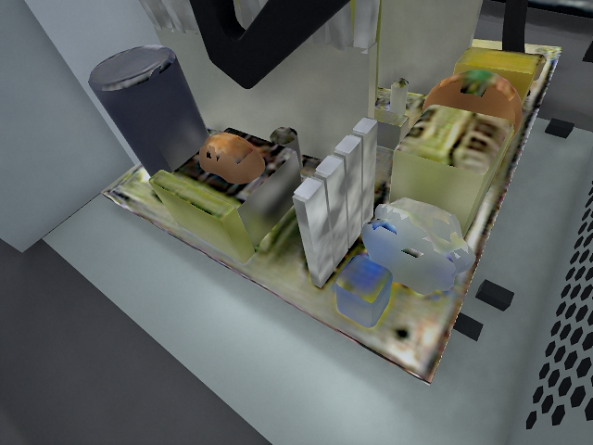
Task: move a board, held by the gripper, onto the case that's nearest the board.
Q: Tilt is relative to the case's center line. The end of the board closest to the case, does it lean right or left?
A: It leans right.
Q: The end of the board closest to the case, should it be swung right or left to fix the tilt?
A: It should be swung left.
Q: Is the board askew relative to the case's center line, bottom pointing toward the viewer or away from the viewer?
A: Toward
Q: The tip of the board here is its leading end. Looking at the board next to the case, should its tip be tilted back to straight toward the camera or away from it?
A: Its tip should be tilted back away from the camera.
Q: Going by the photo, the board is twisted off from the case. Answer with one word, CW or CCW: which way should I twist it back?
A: CW
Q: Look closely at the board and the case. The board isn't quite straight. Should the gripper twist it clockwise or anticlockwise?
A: clockwise
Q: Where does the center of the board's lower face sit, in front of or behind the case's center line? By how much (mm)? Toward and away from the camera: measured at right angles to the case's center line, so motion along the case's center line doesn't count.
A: Behind, 22.4 mm
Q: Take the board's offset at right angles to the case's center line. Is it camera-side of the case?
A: No.
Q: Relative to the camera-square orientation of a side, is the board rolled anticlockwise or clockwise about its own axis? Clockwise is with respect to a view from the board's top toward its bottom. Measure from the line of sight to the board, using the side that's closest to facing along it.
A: Clockwise
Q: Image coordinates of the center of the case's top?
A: [326, 184]
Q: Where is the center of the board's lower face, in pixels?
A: [345, 119]
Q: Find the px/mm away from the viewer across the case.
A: 2.1
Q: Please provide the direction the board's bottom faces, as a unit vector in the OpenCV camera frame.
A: [0.15, 0.63, 0.76]
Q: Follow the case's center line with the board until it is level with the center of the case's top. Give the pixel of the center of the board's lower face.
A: [344, 141]
